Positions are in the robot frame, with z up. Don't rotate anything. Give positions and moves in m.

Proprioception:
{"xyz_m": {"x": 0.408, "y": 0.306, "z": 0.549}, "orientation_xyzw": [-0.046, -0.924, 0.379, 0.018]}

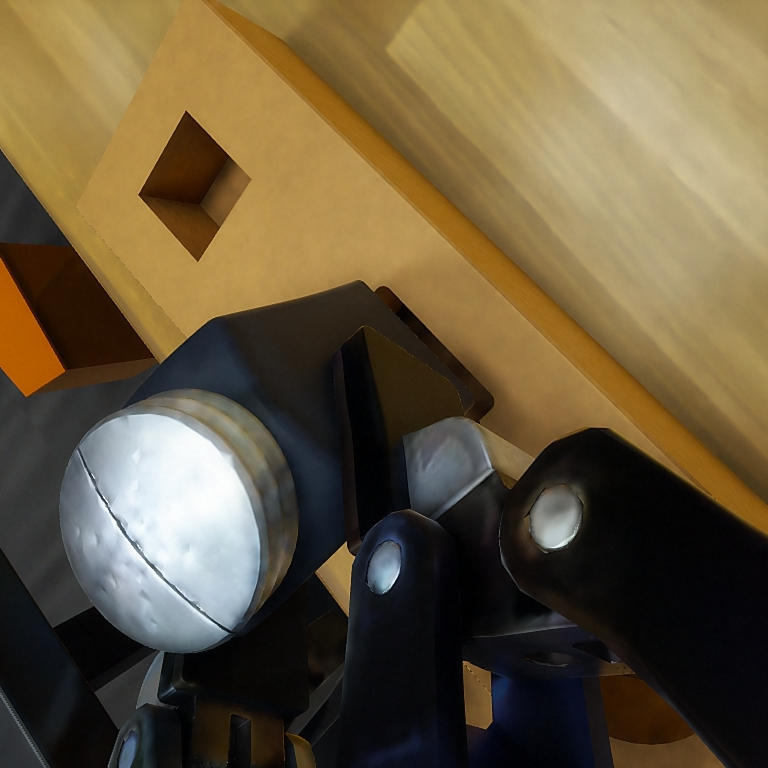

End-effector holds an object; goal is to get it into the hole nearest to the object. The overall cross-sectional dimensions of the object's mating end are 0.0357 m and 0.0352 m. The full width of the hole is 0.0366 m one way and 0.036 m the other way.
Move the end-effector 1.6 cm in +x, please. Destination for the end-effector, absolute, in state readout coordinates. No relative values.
{"x": 0.424, "y": 0.306, "z": 0.549}

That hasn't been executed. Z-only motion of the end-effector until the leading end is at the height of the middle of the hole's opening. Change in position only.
{"x": 0.000, "y": 0.000, "z": -0.007}
